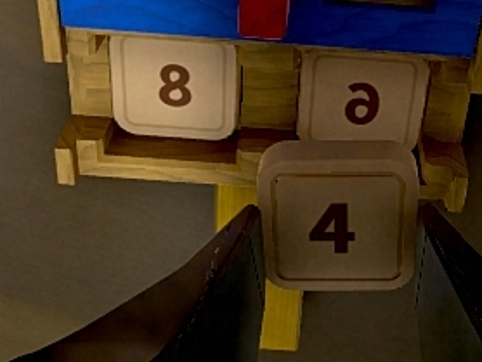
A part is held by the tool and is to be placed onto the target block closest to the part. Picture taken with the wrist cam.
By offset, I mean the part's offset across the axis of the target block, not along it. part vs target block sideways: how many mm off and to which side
5 mm, left
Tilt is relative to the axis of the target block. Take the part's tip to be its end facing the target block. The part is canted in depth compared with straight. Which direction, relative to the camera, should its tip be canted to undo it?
Toward the camera
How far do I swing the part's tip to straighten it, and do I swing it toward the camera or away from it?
4°, toward the camera
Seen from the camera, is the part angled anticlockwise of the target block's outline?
Yes
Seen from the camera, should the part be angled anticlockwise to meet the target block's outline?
No
